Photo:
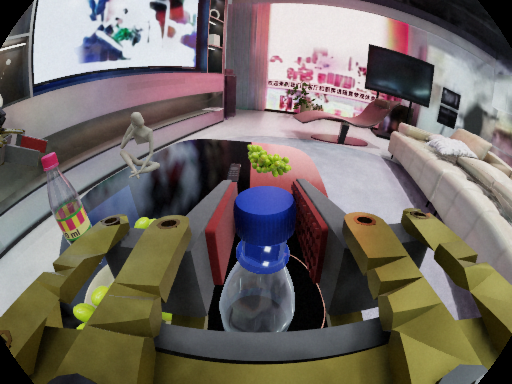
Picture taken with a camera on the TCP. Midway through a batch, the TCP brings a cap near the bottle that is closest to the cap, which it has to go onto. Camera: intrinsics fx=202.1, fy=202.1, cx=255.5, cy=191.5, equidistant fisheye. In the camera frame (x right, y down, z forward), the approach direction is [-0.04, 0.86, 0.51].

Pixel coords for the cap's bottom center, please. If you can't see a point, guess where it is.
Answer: (265, 226)
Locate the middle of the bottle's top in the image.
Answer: (264, 231)
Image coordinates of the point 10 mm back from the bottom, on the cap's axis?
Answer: (264, 209)
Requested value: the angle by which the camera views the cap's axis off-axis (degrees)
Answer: 53
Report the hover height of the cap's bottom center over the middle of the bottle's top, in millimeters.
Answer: 6.2
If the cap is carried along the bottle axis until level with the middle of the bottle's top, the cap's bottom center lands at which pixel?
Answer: (264, 234)
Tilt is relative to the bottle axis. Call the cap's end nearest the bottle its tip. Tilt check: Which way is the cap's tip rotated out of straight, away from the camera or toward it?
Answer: The tip is rotated 3° toward the camera.
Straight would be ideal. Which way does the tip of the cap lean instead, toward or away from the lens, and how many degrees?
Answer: Toward the lens, 3°
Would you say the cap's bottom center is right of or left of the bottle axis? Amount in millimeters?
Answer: 0.2 mm left
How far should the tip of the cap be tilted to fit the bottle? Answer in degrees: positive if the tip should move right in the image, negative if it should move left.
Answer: -5°
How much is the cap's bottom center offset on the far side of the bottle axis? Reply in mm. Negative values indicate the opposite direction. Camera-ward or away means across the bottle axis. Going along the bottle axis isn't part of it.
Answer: -2.9
